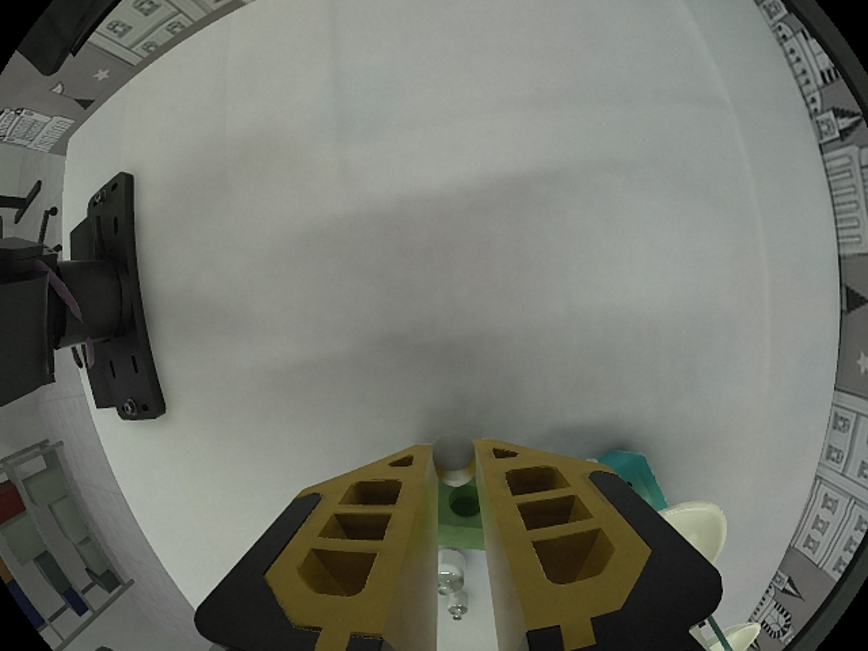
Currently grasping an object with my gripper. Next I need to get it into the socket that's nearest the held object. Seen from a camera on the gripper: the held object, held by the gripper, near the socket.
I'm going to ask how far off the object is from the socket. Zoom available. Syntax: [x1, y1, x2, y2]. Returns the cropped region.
[370, 420, 520, 570]
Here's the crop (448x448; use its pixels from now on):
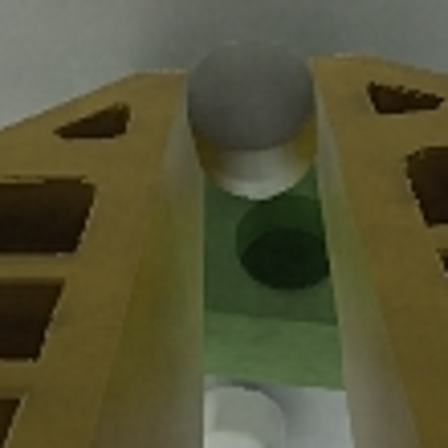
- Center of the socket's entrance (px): (289, 241)
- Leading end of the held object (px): (261, 180)
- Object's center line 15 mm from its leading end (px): (252, 113)
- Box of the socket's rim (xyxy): [234, 193, 343, 290]
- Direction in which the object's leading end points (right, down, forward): [0.11, 0.76, 0.64]
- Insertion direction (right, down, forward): [0.06, 0.79, 0.62]
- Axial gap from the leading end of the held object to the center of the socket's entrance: 25.7 mm
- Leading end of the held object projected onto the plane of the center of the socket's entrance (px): (262, 270)

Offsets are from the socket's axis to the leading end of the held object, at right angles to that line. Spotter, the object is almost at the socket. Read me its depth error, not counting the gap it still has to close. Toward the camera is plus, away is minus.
+4.0 mm

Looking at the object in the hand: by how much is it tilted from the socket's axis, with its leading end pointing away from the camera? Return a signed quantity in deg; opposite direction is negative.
2

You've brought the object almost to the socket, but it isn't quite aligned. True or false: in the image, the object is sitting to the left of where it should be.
True

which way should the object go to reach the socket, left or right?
right
